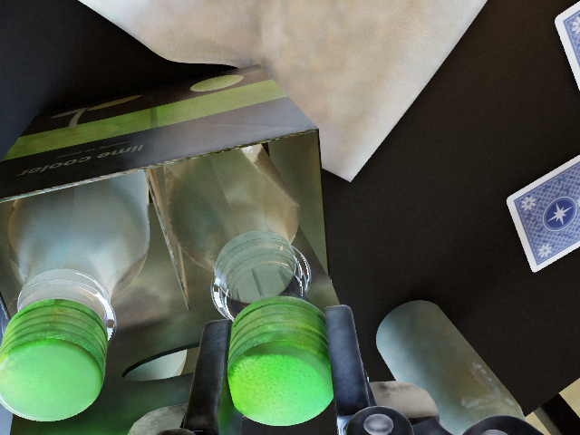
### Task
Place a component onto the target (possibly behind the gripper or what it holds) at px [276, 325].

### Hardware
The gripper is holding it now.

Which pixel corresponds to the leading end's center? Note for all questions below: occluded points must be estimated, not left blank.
(280, 337)

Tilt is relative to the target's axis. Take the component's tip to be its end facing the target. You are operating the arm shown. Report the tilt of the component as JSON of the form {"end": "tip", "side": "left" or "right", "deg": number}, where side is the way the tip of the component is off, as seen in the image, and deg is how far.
{"end": "tip", "side": "right", "deg": 12}

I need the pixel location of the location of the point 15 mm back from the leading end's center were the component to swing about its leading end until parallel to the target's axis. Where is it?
(294, 376)

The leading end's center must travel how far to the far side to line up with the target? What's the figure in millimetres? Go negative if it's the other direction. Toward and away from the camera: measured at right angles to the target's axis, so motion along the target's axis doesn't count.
-0.3

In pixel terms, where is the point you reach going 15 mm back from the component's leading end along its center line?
(281, 379)

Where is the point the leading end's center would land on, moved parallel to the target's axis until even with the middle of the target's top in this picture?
(276, 326)

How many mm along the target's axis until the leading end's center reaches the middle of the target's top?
5.1 mm
